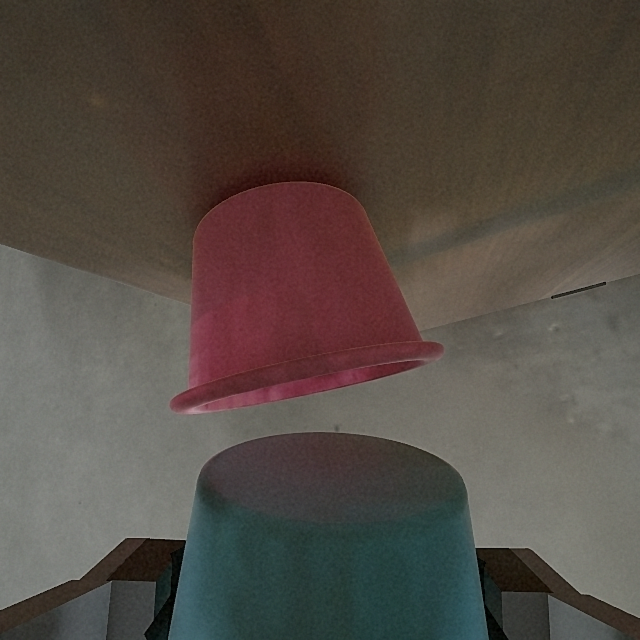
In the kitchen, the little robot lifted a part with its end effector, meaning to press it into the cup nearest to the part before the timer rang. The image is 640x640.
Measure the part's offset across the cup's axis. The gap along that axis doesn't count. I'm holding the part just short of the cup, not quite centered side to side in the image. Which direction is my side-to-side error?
Rightward.
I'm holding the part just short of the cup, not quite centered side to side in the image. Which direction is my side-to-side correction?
Leftward.
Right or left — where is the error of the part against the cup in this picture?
Right
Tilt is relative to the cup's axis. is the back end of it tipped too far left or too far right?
left
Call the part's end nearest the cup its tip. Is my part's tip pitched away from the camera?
No.
